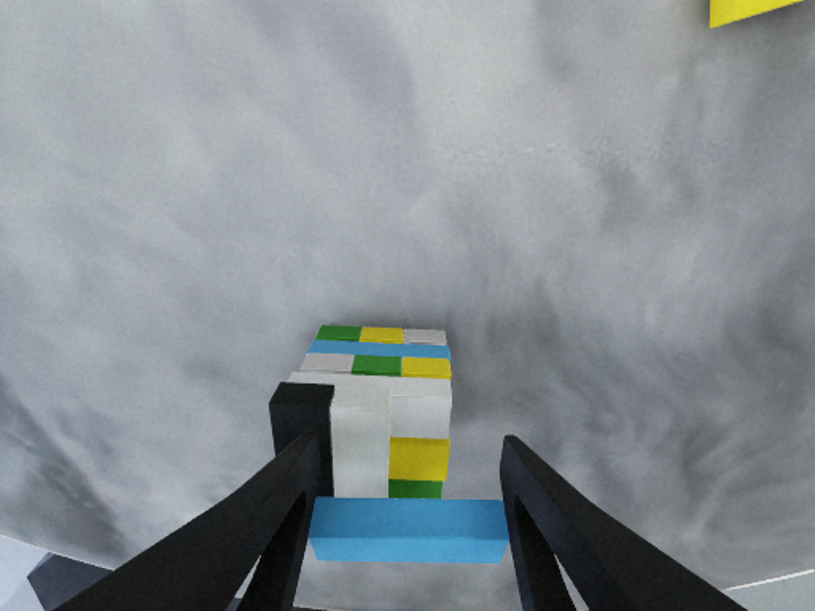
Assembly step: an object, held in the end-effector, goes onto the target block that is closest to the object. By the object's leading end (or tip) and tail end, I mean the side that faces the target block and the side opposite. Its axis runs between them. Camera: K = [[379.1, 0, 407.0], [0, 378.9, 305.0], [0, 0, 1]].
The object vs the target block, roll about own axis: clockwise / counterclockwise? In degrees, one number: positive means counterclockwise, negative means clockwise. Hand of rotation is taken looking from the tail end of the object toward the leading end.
0.6
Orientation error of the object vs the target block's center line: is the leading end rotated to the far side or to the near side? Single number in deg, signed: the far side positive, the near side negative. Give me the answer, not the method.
-13.4
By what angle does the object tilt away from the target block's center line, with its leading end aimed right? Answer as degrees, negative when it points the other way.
-0.5
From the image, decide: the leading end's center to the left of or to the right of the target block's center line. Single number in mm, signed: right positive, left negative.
-2.9
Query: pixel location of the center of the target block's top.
(418, 463)
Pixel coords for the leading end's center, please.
(408, 511)
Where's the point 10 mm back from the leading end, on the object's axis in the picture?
(408, 550)
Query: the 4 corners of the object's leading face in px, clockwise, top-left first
(315, 496), (502, 498), (493, 524), (322, 522)
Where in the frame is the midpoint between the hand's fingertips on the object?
(410, 449)
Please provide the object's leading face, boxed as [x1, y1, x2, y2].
[315, 496, 502, 524]
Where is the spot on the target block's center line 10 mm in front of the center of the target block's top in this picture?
(418, 489)
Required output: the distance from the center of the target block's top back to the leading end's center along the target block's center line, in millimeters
17.6 mm
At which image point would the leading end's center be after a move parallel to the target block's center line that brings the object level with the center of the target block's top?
(409, 462)
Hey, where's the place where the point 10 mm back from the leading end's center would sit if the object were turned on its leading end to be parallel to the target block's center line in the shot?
(408, 545)
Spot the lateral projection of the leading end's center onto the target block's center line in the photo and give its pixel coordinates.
(418, 511)
